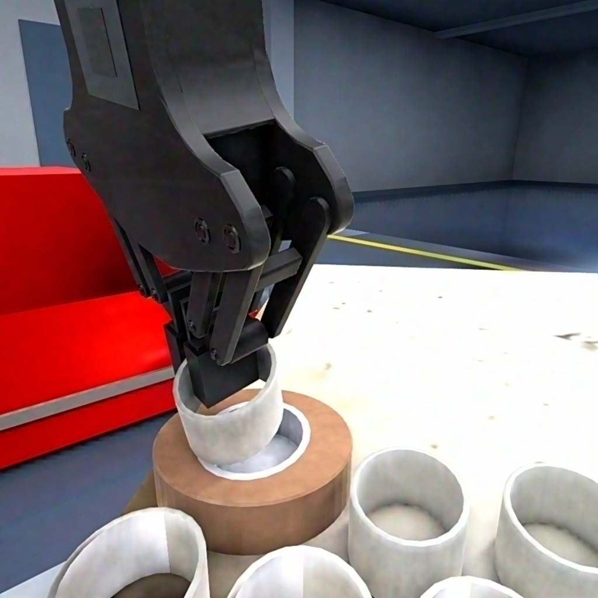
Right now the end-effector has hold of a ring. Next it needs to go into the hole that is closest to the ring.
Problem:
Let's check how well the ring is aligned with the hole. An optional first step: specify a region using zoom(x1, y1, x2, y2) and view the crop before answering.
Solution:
zoom(110, 300, 330, 520)
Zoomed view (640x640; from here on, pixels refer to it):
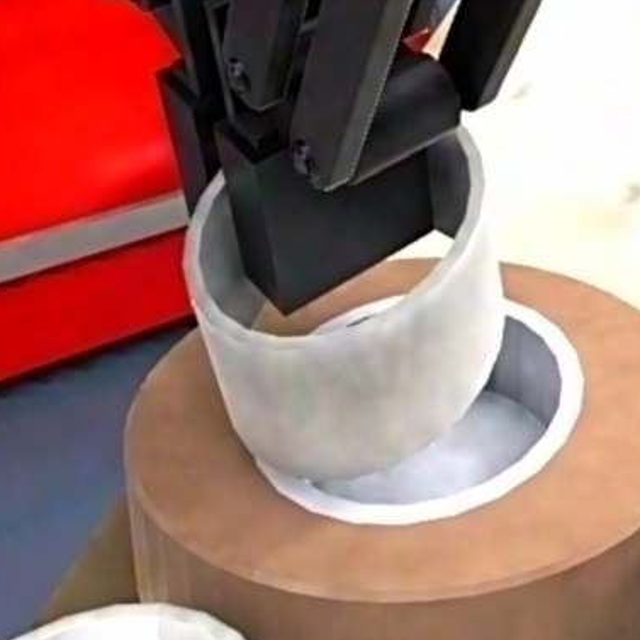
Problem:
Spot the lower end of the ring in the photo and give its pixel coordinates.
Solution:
(367, 337)
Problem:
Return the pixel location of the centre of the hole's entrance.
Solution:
(420, 391)
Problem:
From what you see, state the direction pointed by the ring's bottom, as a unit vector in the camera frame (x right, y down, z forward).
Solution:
[0.08, 0.82, 0.56]
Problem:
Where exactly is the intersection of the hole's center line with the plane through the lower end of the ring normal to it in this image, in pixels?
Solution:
(418, 347)
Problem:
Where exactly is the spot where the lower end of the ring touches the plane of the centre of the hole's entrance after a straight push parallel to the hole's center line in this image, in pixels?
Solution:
(369, 380)
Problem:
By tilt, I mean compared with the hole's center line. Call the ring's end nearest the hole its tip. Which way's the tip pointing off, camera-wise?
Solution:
Away from the camera.
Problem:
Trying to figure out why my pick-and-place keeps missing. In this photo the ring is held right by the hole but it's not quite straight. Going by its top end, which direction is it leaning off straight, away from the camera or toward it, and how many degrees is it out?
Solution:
Toward the camera, 16°
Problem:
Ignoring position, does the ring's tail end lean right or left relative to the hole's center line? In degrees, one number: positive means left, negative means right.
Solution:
7
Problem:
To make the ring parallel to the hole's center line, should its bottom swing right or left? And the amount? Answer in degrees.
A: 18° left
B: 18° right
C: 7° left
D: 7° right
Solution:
C
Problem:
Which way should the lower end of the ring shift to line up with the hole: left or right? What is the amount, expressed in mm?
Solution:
5.1 mm right
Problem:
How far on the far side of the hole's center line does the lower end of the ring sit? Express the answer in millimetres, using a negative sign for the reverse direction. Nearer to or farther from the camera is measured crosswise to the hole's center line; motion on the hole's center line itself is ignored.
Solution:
2.5
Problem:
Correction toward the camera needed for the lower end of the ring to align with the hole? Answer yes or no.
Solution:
Yes
